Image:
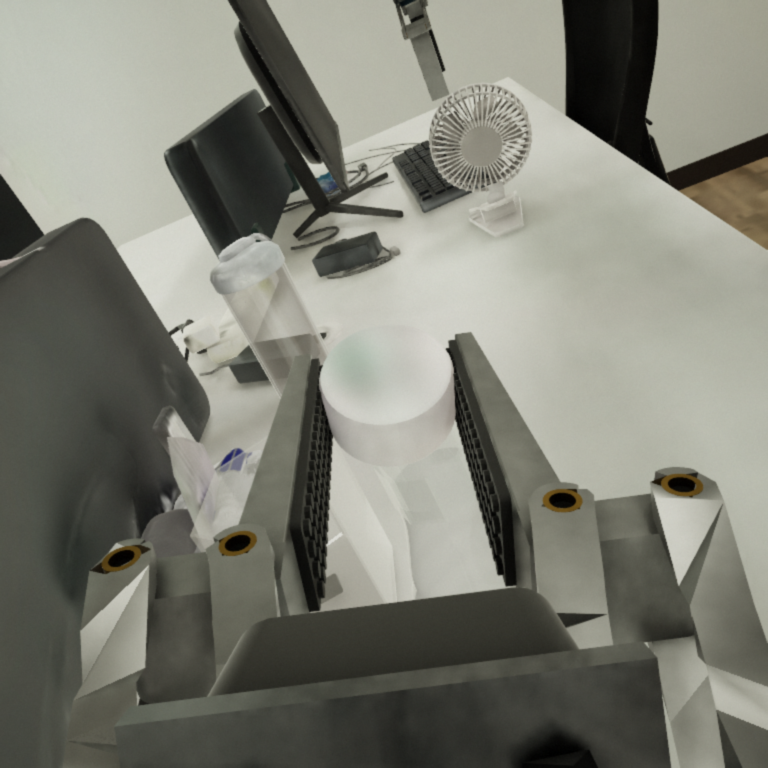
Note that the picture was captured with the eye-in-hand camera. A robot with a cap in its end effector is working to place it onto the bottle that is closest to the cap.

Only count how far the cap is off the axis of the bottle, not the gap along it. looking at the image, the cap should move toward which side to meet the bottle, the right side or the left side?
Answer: the right side
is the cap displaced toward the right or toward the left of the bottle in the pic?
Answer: toward the left
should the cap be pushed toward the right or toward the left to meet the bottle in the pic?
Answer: toward the right
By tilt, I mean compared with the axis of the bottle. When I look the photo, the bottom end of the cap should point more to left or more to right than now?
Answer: right
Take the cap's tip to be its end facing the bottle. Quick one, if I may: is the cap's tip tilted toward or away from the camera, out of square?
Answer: Away
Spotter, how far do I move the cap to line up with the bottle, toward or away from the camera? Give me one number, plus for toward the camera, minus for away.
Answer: +1.1 mm
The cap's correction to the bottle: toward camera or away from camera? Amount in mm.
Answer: Toward camera, 1.1 mm.
